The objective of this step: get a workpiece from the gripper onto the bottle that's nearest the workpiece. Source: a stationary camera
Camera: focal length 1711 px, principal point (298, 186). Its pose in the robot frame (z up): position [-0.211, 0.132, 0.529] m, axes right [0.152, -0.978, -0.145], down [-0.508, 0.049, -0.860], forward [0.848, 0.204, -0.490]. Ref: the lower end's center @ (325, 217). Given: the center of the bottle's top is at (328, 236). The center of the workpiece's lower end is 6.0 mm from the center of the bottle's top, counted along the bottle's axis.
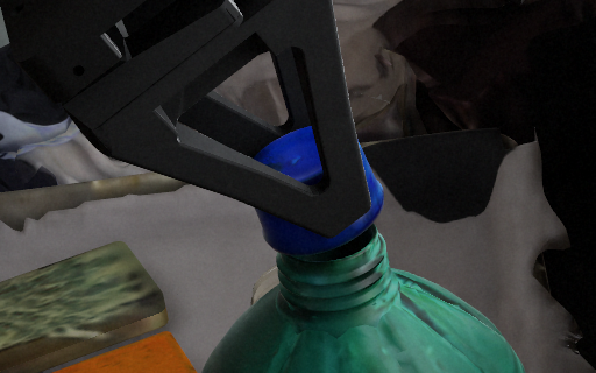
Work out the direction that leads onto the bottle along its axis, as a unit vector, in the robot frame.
[0.00, 0.00, -1.00]

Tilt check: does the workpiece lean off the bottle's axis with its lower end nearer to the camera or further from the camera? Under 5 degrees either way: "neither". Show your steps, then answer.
Lower end at (325, 217)
20 mm back along its center line: (299, 157)
If it were straight, that would be at (314, 152)
The difference has a component of 0.6 px nearer to the camera
At about 1.79 px/mm, that's 0.6 / 1.79 = 0.3 mm
Its upper end leans asin(0.3 / 20) = 1° that way, so its lower end points further from the camera
Answer: neither

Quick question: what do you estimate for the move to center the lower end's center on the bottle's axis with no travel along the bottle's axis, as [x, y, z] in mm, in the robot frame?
[-0.3, -0.1, 0.0]

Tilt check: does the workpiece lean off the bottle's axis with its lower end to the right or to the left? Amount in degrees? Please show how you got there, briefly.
Lower end at (325, 217)
20 mm back along its center line: (299, 157)
If it were straight, that would be at (314, 152)
The difference has a component of 15.7 px to the left
At about 3.76 px/mm, that's 15.7 / 3.76 = 4.2 mm
Its upper end leans asin(4.2 / 20) = 12° that way, so its lower end points to the right
Answer: right, 12 degrees

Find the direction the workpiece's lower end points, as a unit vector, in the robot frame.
[0.06, -0.20, -0.98]

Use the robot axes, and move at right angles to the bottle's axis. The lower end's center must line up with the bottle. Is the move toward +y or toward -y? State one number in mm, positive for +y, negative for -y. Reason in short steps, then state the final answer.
Move to the right ≈ 0.1 mm, along [0.22, -0.98, 0.00]
Move further from the camera ≈ -0.4 mm, along [0.98, 0.22, 0.00]
y: 0.1 × -0.98 + -0.4 × 0.22 = -0.2 mm
Answer: -0.2

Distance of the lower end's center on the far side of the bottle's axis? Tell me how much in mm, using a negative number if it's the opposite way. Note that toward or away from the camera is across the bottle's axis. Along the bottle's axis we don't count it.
+0.4
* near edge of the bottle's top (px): (332, 262)
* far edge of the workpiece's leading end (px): (319, 185)
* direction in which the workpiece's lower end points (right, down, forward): [0.35, 0.80, 0.49]
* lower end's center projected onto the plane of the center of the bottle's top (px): (328, 235)
